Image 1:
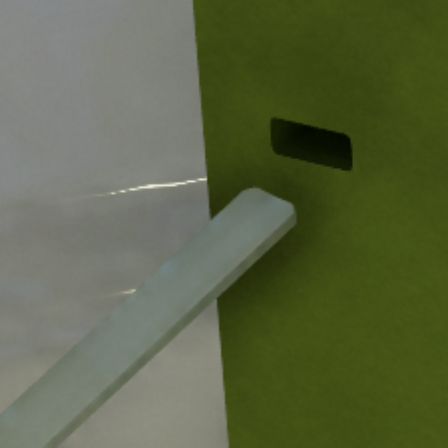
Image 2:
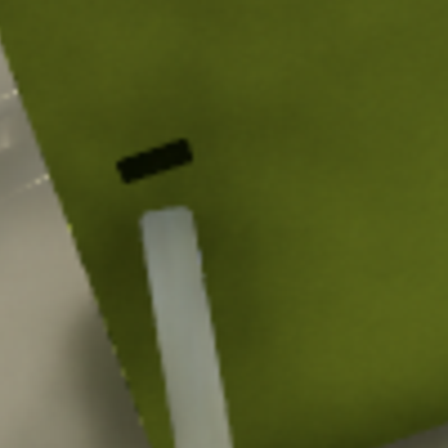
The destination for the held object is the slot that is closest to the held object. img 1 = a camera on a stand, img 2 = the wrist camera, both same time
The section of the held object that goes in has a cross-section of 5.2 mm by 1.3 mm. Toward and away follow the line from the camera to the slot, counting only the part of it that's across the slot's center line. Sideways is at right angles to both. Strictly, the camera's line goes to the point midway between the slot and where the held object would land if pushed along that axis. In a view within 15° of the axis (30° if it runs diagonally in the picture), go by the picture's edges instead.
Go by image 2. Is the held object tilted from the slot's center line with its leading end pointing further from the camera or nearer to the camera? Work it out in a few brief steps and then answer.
If it were straight, the held object would be seen about 40° from end-on
It's seen about 55° from end-on
Its tail end leans 55 - 40 = 15° further from the camera, so its leading end points nearer to the camera
=> Nearer
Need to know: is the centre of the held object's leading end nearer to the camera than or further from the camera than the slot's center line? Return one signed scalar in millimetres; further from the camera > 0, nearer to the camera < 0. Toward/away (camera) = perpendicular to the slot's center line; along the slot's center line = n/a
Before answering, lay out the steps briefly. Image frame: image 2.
Image 2: leading end at [165, 213], slot at [154, 161]
Image 1: leading end at [275, 202], slot at [311, 144]
Let g be the gap along the axis, d the offset away from image 2's camera, and s the offset to the right in image 2
s ≈ -0.6 mm
In image 2 it looks 4.8 mm out along the axis: 0.63 g + 0.78 d = 4.8
In image 1 it looks 1.8 mm across the axis (down is positive): 0.76 d + 0.65 s = 1.8
Solving: g = 4.1 mm, d = 2.9 mm
=> 2.9
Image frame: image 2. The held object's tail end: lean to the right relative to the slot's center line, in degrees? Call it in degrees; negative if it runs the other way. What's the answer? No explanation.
-9
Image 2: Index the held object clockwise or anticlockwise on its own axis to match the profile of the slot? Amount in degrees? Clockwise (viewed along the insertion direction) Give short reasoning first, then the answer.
Across its leading end, its midline runs from [139, 217] to [191, 209]
Matched to the slot, that would run from [139, 219] to [191, 207]
So it's rolled about 6° clockwise
=> Anticlockwise, 6°
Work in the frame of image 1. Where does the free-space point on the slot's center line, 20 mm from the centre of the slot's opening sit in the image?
[150, 263]
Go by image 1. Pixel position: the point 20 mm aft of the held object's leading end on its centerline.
[90, 370]
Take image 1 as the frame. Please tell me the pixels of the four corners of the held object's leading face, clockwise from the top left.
[248, 183], [300, 207], [302, 220], [250, 196]
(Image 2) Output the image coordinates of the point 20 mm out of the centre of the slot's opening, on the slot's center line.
[203, 300]
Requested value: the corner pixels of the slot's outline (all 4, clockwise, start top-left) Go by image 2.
[114, 161], [186, 137], [194, 161], [123, 185]
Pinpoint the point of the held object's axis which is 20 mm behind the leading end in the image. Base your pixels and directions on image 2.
[193, 399]
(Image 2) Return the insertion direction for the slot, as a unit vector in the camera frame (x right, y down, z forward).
[-0.17, -0.51, 0.84]
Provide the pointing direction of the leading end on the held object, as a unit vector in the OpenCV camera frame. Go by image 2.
[-0.09, -0.73, 0.68]
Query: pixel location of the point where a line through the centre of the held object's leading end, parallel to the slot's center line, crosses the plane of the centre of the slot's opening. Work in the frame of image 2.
[156, 186]
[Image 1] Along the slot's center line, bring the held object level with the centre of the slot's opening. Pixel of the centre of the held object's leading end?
[306, 178]
